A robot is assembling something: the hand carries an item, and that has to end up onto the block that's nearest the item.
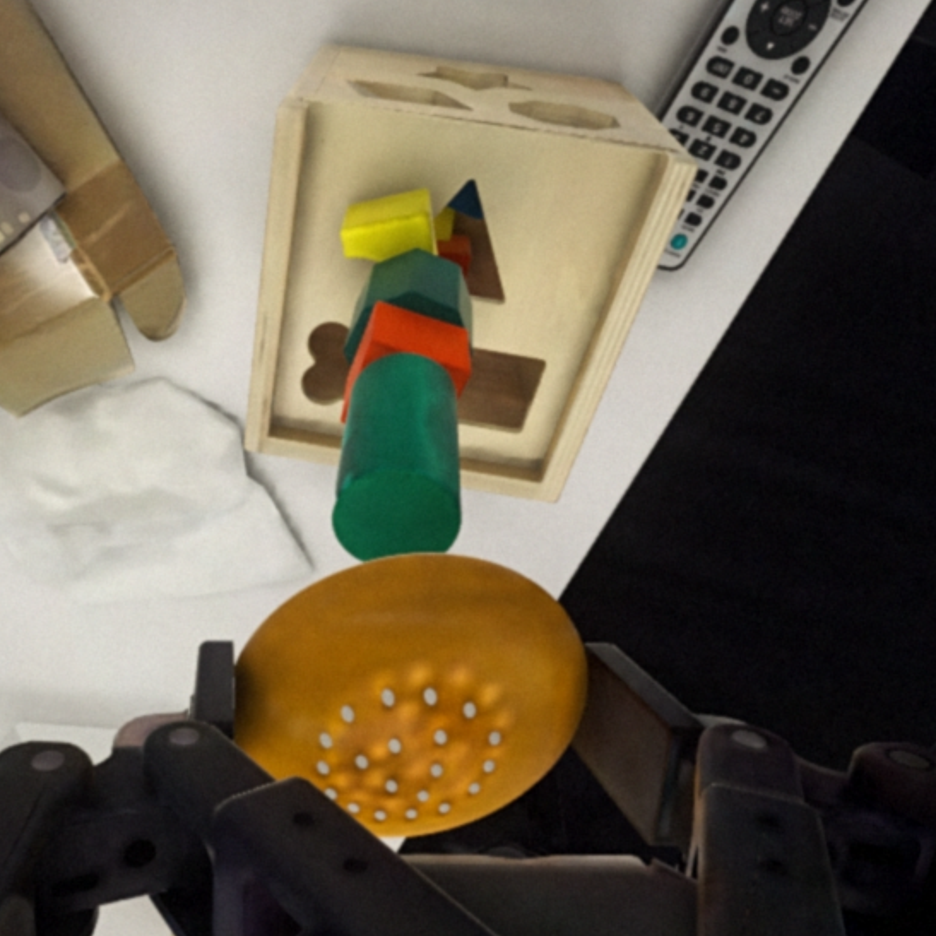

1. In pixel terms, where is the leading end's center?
(400, 691)
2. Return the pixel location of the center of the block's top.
(395, 523)
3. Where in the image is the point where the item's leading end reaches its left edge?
(225, 709)
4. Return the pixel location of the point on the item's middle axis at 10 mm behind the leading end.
(411, 729)
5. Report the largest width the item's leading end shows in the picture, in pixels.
352
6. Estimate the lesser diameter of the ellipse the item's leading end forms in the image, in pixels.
245
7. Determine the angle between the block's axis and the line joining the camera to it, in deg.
37
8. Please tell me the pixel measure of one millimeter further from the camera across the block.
3.4
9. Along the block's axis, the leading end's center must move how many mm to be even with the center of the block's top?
42.4 mm
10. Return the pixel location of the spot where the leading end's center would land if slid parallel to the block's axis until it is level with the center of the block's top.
(405, 559)
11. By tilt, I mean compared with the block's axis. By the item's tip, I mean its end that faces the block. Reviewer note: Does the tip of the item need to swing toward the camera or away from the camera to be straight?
The tip needs to swing 3° toward the camera.
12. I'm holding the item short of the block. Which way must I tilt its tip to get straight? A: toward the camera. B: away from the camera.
A
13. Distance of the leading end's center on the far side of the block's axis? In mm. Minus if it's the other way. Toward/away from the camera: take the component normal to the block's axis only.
+10.7
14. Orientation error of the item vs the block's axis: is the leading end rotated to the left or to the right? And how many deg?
14 deg left
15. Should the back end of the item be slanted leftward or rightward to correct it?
It should be slanted leftward.
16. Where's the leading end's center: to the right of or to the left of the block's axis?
right
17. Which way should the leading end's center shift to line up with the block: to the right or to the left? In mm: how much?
2.8 mm left
